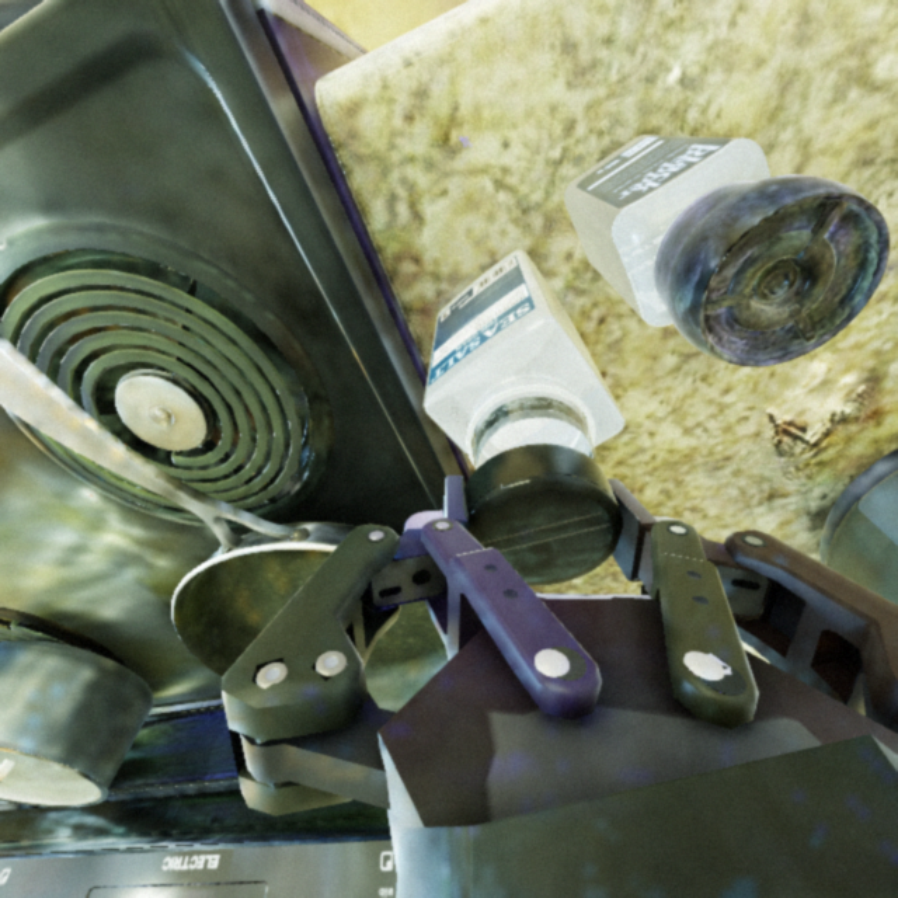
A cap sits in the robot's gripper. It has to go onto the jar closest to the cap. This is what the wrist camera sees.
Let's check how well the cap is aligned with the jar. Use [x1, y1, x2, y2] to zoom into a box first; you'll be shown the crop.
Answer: [410, 320, 640, 550]
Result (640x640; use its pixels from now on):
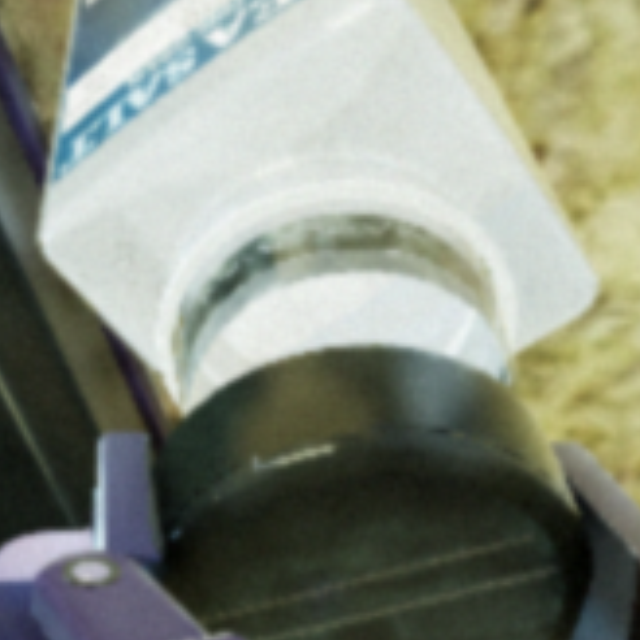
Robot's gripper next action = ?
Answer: Shift the cap 3 mm right and 2 mm to the near side. Then slide it straight on.
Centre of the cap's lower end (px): (346, 502)
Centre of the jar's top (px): (347, 403)
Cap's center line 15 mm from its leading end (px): (362, 585)
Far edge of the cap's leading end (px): (371, 630)
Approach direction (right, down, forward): [0.03, -0.60, 0.80]
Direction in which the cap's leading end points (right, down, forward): [0.02, -0.61, 0.80]
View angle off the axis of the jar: 39.9 deg
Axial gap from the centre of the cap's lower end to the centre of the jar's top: 18 mm
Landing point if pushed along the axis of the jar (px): (331, 418)
